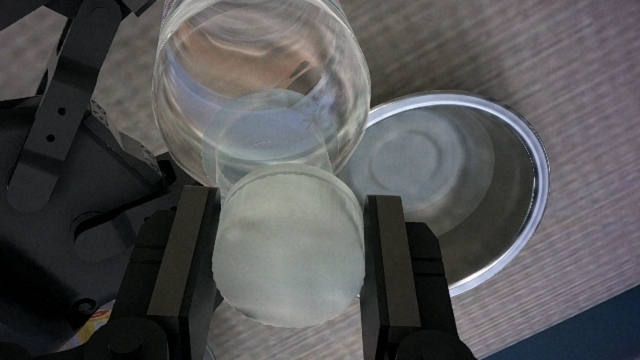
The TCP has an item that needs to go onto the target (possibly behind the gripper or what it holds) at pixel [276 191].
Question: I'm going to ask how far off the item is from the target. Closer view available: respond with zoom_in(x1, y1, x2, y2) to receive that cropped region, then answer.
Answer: zoom_in(170, 40, 440, 310)
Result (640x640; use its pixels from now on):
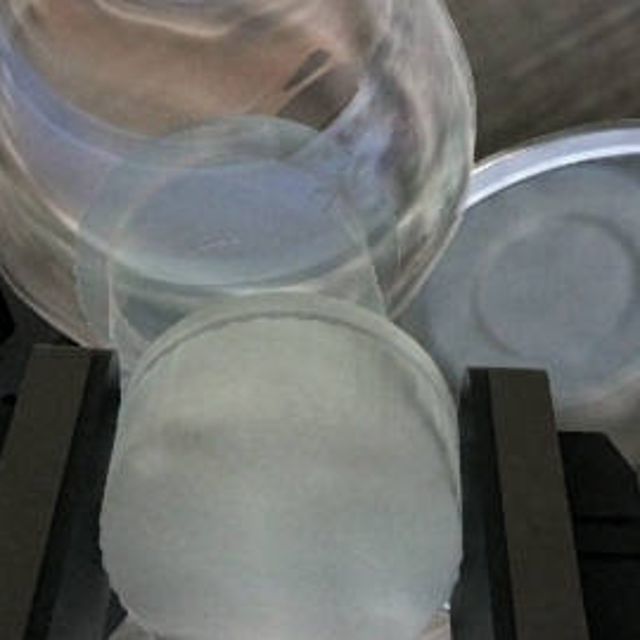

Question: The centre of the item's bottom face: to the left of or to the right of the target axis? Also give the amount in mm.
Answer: 2.0 mm right

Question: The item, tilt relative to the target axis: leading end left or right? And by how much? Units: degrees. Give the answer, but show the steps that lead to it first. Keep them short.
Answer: Leading end at [288, 437]
10 mm back along its center line: [282, 508]
If it were straight, that would be at [300, 508]
The difference has a component of 18.4 px left
At about 11.88 px/mm, that's 18.4 / 11.88 = 1.5 mm
Its rear end leans asin(1.5 / 10) = 9° that way, so its leading end points right
Answer: 9° right

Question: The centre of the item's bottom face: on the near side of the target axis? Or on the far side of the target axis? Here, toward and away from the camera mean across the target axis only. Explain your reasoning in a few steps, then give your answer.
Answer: Leading end at [288, 437], target at [253, 359]
Gap along the axis ≈ 3.5 mm
Pushed straight on, it lands at [284, 415]
Its miss has a component of 60.1 px to the far side
Scale that way ≈ 9.09 px/mm
Offset = 60.1 / 9.09 = 6.6 mm
Answer: far side

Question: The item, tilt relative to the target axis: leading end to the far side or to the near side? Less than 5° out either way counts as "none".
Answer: none

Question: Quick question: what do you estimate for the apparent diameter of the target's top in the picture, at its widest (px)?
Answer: 283

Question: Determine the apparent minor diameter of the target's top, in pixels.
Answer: 232

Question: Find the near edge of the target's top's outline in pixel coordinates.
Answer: [232, 237]

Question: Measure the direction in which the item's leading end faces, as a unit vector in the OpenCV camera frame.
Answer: [0.02, -0.54, 0.84]
